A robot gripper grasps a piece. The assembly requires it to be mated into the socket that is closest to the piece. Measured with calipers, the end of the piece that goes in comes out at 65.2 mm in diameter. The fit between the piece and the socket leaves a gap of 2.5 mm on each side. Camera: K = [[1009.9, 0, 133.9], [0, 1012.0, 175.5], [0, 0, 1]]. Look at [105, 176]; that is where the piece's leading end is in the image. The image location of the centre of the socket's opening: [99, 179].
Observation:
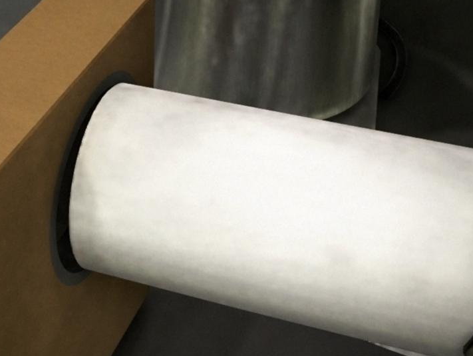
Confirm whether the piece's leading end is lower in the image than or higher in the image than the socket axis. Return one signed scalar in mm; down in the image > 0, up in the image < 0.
-1.6
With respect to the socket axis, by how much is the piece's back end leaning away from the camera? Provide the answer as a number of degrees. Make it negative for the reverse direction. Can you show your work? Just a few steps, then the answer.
Leading end at [105, 176]
50 mm back along its center line: [245, 206]
If it were straight, that would be at [242, 213]
The difference has a component of 0.8 px away from the camera
At about 0.61 px/mm, that's 0.8 / 0.61 = 1.3 mm
Its back end leans asin(1.3 / 50) = 1° that way, so its leading end points towards the camera
Final answer: 1
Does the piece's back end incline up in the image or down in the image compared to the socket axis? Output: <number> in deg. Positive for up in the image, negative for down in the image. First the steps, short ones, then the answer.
Leading end at [105, 176]
50 mm back along its center line: [245, 206]
If it were straight, that would be at [242, 213]
The difference has a component of 8.3 px up in the image
At about 3.03 px/mm, that's 8.3 / 3.03 = 2.7 mm
Its back end leans asin(2.7 / 50) = 3° that way, so its leading end points down in the image
Final answer: 3
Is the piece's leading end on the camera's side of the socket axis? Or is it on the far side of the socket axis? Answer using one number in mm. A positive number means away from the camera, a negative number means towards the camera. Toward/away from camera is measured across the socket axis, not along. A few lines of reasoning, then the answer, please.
Leading end at [105, 176], socket at [99, 179]
Gap along the axis ≈ 7.4 mm
Pushed straight in, it lands at [85, 170]
Its miss has a component of 15.5 px towards the camera
Scale that way ≈ 0.98 px/mm
Offset = 15.5 / 0.98 = 15.8 mm
Final answer: -15.8
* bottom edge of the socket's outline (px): [73, 273]
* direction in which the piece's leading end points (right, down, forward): [-0.94, -0.20, 0.28]
